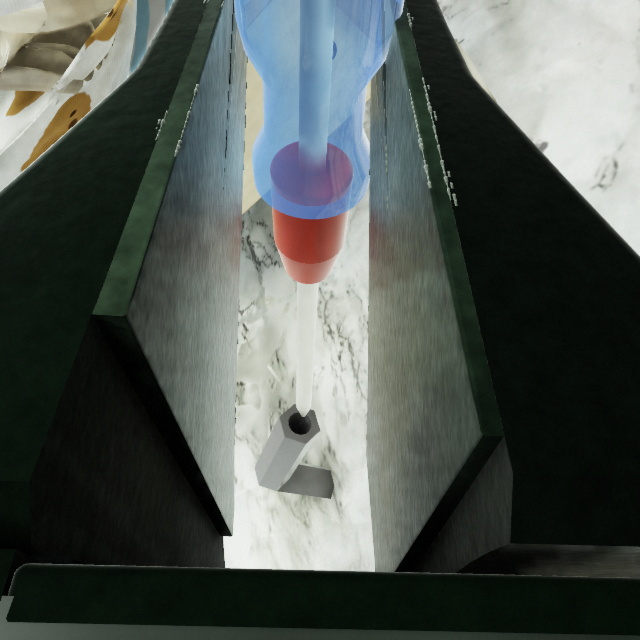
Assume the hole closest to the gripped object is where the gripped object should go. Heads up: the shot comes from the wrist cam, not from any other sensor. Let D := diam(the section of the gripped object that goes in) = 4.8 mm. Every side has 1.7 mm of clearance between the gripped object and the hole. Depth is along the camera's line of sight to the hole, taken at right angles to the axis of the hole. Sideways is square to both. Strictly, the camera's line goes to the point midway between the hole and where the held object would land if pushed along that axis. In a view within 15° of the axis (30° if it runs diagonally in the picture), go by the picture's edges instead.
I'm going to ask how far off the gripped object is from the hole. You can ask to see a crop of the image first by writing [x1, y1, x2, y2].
[260, 370, 360, 470]
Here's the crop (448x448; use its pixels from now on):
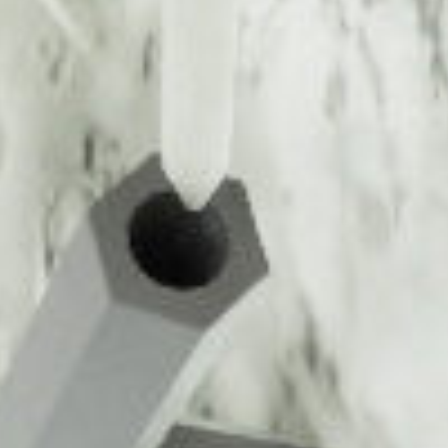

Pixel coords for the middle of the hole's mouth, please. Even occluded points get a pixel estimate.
(179, 239)

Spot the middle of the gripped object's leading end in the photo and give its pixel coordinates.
(194, 202)

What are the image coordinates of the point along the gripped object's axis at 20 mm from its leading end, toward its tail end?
(198, 88)

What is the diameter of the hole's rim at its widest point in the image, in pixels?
106

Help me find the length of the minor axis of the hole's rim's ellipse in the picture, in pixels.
95

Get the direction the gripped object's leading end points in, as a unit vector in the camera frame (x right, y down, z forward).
[-0.04, 0.52, 0.85]

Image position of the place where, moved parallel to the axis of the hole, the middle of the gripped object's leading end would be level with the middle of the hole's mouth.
(171, 242)

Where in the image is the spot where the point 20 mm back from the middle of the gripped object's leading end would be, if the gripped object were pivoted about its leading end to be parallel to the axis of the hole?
(263, 78)

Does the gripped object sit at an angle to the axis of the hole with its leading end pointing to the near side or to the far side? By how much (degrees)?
8 degrees to the far side

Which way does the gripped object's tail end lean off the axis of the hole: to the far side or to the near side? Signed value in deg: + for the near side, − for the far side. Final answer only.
8

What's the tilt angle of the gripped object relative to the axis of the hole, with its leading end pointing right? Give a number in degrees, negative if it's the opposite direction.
10

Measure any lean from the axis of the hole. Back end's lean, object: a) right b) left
b
